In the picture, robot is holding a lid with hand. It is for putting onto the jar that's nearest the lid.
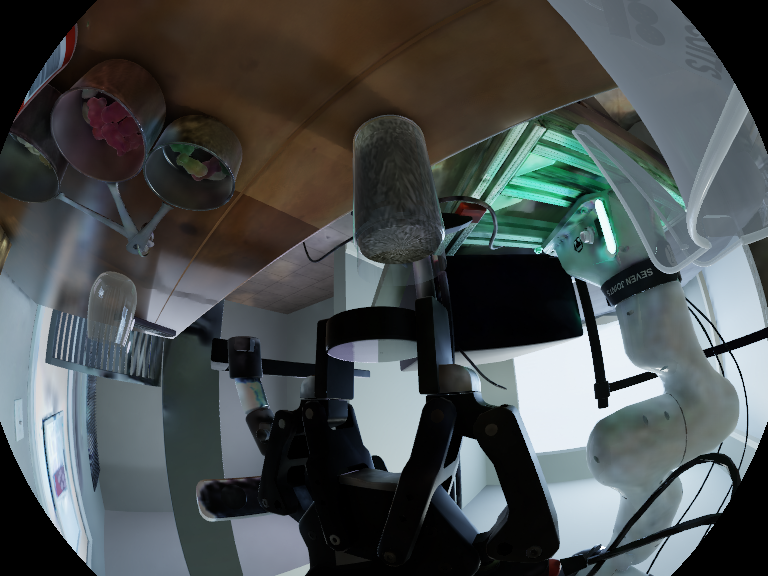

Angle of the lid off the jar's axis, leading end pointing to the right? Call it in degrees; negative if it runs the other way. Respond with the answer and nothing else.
1
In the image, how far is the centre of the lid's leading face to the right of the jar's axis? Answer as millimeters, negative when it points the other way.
-13.0
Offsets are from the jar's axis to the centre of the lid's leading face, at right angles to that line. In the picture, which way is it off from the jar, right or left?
left
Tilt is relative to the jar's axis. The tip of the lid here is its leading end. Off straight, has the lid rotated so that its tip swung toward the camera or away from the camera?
Away from the camera
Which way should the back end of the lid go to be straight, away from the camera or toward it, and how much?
Away from the camera, 6 degrees.
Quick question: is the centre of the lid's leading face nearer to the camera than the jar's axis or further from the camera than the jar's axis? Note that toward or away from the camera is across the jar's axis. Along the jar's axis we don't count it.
further
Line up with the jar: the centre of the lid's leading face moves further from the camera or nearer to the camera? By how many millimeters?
nearer, 6.5 mm
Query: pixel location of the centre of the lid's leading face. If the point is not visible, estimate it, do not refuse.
(377, 325)
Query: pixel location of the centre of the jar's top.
(400, 246)
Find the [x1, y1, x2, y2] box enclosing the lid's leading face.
[326, 305, 428, 339]
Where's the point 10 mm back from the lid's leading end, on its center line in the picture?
(378, 347)
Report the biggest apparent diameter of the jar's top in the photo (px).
81 px
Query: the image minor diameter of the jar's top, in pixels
39 px
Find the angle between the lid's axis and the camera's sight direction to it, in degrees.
71 deg
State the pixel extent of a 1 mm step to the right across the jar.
2.1
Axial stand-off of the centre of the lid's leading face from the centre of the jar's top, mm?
34.9 mm
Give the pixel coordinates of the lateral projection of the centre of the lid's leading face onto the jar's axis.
(407, 319)
